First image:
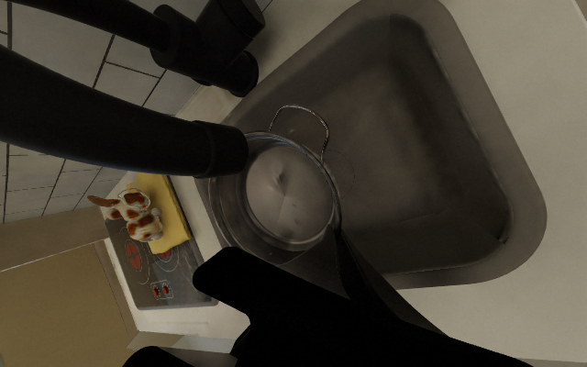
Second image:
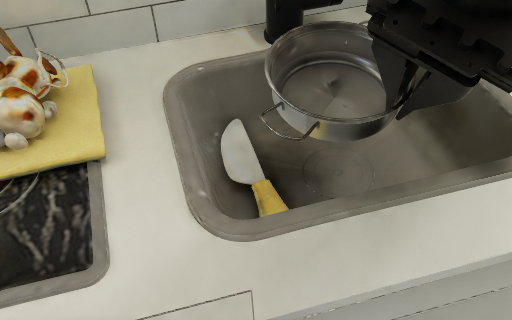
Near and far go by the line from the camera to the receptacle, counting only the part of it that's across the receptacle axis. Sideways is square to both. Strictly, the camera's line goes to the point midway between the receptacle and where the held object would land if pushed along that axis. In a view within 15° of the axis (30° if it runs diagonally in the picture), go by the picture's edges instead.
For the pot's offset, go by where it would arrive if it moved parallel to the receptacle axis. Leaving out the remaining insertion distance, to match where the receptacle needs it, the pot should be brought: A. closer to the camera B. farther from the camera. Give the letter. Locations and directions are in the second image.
B
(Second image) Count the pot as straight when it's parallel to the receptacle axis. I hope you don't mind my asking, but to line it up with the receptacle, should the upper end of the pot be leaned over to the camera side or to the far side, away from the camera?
Far side
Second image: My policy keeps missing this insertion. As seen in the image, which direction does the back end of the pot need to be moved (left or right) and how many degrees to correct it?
Left, 3 degrees
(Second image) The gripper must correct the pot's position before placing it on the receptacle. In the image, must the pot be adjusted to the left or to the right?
To the right
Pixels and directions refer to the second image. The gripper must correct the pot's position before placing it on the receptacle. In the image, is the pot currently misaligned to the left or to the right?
To the left
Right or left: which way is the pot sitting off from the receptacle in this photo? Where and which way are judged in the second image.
left
